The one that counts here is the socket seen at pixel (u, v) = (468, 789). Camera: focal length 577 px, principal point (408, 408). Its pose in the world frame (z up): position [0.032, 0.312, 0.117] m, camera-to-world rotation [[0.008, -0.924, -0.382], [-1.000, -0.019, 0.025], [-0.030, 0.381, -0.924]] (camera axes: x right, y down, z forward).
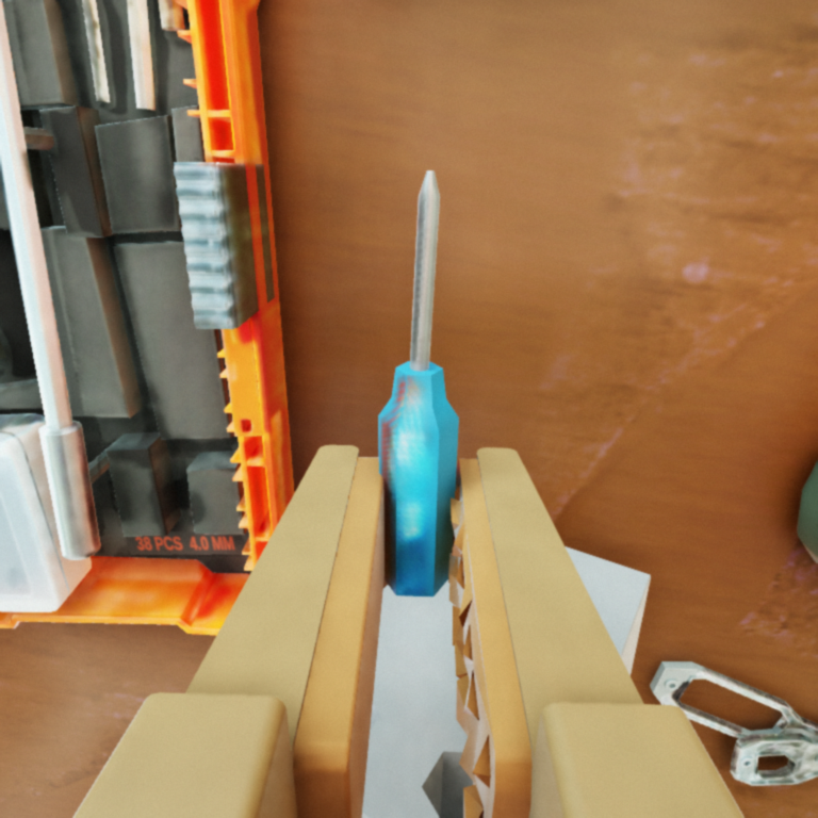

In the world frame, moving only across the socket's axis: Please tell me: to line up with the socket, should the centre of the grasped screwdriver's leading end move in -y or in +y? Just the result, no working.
-y
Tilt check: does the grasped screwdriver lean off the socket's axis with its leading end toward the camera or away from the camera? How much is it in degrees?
Away, 1.1 degrees
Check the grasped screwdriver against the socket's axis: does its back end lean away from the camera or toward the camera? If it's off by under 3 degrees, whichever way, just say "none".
none
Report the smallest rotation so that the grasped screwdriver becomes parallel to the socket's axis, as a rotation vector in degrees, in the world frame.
[0, 1, 0]
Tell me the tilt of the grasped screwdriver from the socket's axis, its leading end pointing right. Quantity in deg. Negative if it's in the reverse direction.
-0.2
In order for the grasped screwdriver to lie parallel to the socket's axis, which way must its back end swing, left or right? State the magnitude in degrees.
Left, 0.2 degrees
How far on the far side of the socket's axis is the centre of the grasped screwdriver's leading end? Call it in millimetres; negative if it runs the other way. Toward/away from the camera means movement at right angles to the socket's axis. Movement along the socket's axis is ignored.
0.7
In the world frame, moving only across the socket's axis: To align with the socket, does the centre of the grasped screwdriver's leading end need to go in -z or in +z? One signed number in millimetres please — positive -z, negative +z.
-1.2
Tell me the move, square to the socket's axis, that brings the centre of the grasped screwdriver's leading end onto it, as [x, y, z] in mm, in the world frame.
[0.0, -7.3, 1.2]
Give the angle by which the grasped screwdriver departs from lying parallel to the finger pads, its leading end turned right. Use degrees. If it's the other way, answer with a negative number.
0.0
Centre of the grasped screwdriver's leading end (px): (415, 580)
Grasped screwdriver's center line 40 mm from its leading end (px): (422, 194)
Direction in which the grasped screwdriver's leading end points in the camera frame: [-0.01, 0.92, 0.40]
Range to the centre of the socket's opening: 9.0 cm
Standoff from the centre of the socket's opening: 32.2 mm
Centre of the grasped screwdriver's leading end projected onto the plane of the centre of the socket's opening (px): (412, 778)
